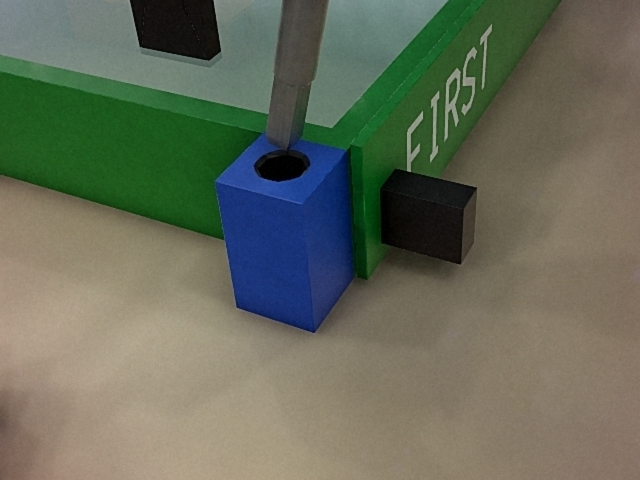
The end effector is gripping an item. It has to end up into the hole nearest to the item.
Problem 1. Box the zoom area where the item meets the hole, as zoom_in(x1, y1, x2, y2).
zoom_in(180, 40, 370, 230)
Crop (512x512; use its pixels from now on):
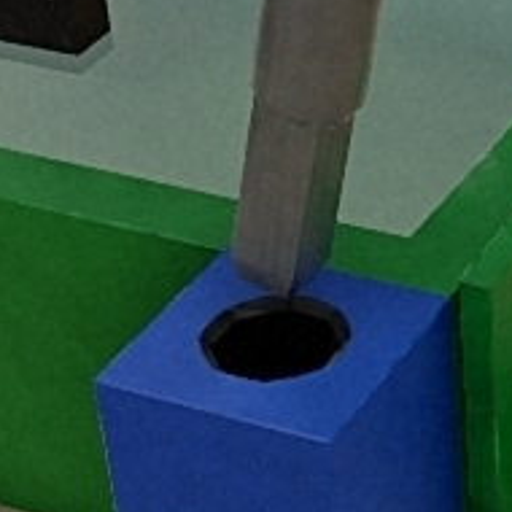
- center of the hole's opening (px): (275, 337)
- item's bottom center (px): (276, 279)
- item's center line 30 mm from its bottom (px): (318, 16)
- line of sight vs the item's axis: 60°
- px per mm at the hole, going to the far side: 5.3
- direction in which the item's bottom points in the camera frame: [-0.16, 0.80, 0.58]
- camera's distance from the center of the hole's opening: 24.8 cm
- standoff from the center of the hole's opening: 3.9 mm
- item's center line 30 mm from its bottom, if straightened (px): (248, 20)
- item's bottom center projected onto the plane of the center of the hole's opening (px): (279, 310)

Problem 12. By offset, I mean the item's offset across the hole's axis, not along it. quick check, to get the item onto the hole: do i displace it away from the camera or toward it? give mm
toward the camera, 5.0 mm

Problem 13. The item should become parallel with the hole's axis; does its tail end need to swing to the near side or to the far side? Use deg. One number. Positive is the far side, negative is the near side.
-2

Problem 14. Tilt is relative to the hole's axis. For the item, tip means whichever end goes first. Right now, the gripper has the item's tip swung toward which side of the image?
Left
